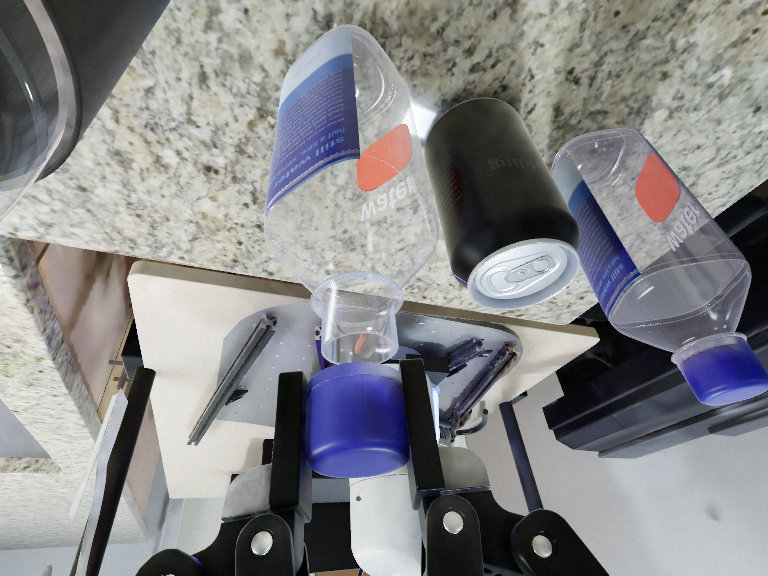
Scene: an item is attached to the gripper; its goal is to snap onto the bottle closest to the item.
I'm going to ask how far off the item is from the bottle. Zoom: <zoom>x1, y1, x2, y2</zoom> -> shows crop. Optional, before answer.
<zoom>230, 270, 480, 520</zoom>
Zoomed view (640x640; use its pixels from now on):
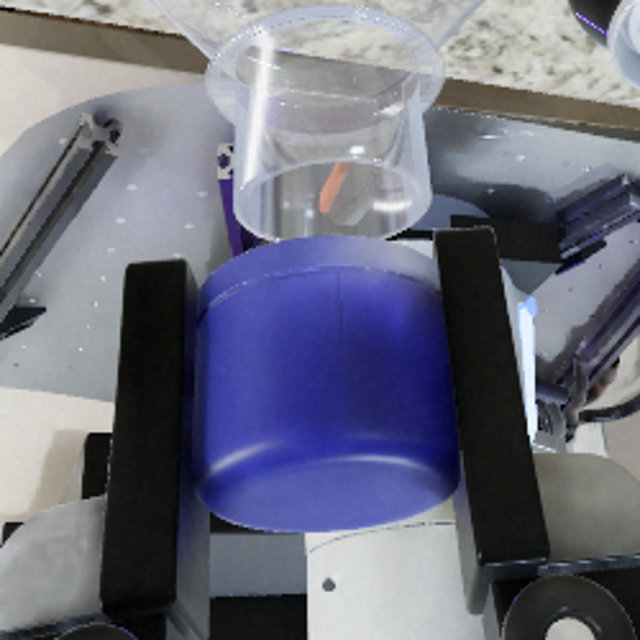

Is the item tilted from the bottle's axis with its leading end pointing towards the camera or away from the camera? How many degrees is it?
4 degrees away

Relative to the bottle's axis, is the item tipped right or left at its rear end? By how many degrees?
1 degree left

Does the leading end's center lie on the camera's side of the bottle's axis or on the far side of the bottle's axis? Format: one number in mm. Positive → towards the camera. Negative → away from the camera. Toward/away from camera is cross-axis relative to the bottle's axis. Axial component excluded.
-1.4

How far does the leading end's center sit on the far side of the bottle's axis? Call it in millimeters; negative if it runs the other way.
1.4

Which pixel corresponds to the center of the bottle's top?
(333, 205)

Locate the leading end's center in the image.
(325, 297)

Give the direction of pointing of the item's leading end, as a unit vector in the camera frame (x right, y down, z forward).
[-0.07, -0.76, 0.65]

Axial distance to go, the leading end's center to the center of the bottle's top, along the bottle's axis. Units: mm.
11.8 mm

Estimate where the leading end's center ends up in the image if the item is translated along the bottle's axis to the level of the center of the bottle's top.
(321, 210)
